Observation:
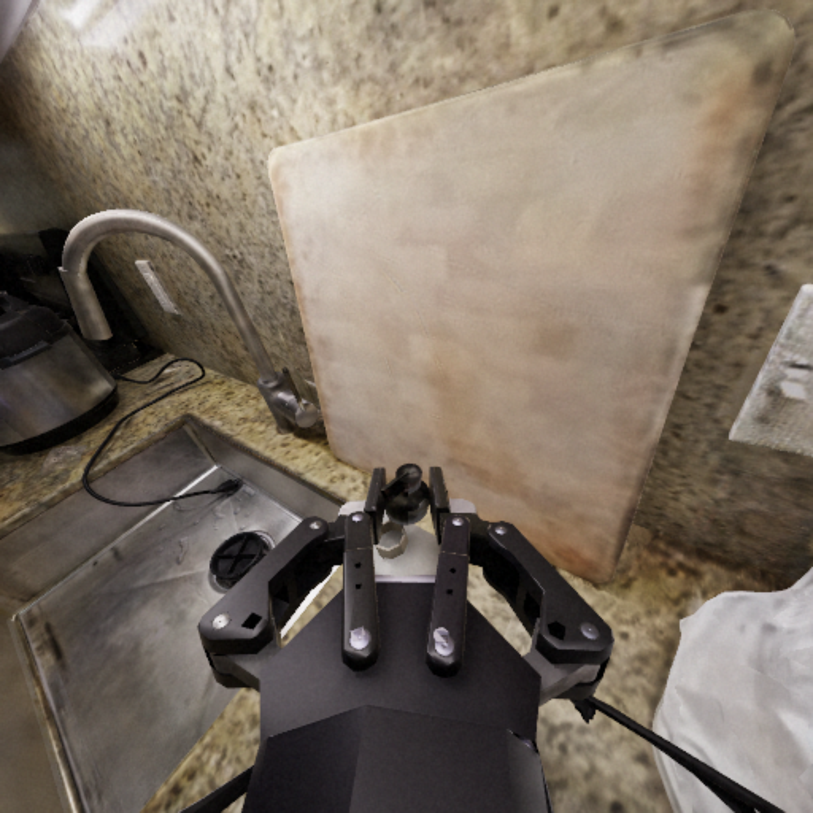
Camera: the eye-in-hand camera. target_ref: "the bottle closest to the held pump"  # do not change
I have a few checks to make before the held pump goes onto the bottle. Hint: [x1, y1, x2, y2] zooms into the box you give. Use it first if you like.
[320, 430, 480, 590]
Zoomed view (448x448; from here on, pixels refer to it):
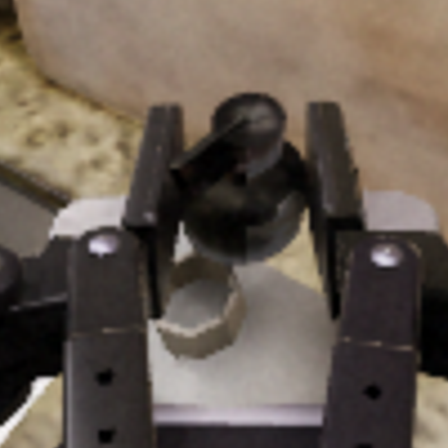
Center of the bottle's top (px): (192, 290)
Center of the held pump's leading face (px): (243, 215)
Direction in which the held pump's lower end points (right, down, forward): [-0.03, 0.79, 0.61]
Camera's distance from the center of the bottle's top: 20.9 cm
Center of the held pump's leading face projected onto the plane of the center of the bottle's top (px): (247, 232)
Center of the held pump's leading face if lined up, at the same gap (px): (186, 274)

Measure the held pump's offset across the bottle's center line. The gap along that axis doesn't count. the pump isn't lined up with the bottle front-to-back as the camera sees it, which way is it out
back, away from the camera

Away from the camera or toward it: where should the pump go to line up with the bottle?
Toward it

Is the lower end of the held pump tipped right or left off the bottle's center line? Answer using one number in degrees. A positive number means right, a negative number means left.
-11

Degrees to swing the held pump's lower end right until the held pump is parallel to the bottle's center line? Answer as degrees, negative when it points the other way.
11

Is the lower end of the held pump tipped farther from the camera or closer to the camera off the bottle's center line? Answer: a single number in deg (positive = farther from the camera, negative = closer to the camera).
4

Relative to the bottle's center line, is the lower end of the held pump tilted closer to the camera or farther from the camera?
Farther
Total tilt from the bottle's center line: 12 deg
